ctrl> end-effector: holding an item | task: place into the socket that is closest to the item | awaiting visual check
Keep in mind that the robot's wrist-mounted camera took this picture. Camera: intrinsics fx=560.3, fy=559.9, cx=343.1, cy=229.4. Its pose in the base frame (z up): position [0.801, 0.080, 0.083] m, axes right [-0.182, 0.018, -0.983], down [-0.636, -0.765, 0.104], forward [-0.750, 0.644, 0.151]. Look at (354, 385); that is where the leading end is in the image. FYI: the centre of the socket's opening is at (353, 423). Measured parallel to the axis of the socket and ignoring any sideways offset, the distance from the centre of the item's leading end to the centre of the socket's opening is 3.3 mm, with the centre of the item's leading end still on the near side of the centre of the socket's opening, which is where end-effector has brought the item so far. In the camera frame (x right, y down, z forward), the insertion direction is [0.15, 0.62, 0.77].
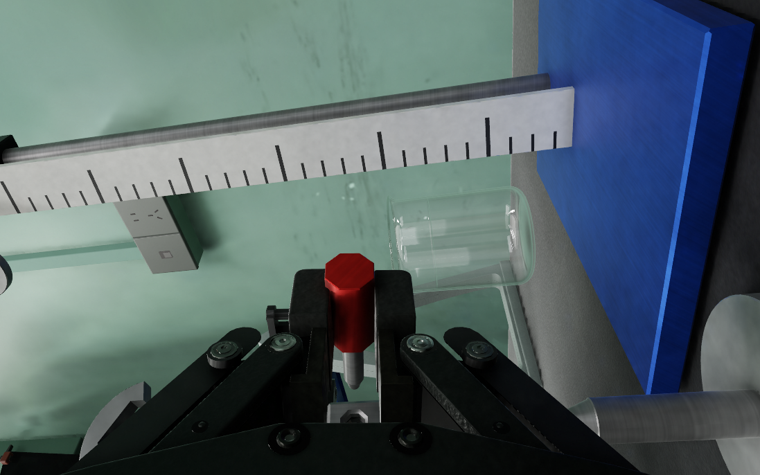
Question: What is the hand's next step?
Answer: Tilt the item's rear end 9° left and 5° to the near side, pivoting on its leading end. Shift the item 3.3 mm left and 7.8 mm to the near side. Then push it straight in.

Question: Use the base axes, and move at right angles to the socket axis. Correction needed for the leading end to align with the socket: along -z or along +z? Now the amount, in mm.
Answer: +z, 0.5 mm

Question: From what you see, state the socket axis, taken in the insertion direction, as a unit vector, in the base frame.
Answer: [-1.00, 0.02, 0.03]

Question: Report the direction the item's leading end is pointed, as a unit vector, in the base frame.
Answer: [-0.98, -0.11, 0.15]

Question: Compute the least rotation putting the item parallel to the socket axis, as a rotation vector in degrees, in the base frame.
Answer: [0, -7, -7]
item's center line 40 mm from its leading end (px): (350, 282)
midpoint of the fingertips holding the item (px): (353, 301)
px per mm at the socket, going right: 4.0
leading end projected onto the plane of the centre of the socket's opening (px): (356, 390)
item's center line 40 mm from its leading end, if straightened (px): (326, 303)
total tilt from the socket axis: 10°
